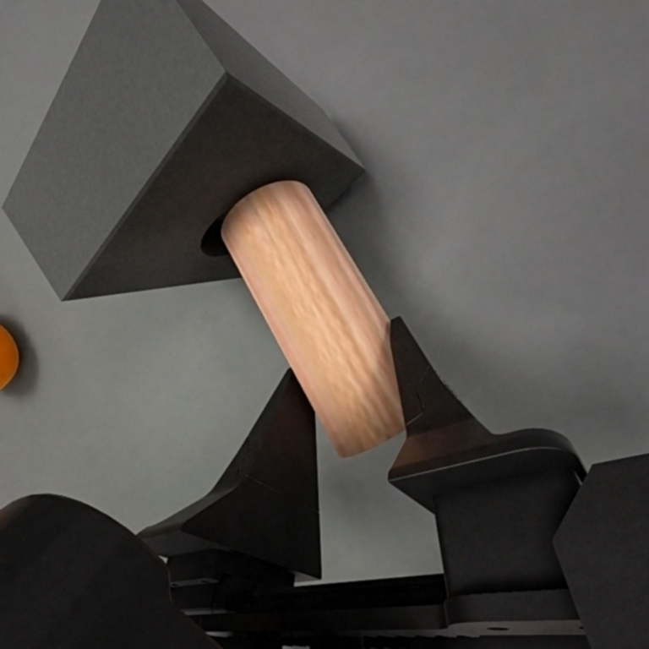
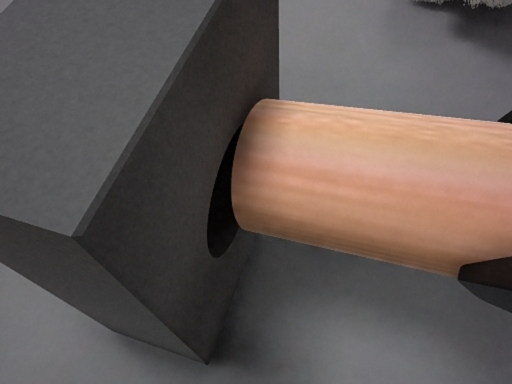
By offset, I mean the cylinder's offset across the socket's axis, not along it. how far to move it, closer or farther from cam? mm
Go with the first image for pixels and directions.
farther, 4.6 mm

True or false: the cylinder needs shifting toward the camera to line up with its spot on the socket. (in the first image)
False

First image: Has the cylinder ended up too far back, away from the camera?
No

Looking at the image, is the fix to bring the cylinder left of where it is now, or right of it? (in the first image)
The fix is to bring it left.

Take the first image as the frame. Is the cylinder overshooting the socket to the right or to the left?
right

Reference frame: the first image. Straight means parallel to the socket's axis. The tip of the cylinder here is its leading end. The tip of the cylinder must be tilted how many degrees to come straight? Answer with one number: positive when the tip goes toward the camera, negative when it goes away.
+7°

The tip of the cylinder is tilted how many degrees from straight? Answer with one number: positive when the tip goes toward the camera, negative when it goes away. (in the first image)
-7°

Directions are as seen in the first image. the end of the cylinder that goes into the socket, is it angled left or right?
right

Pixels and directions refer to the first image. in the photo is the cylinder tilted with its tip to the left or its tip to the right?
right
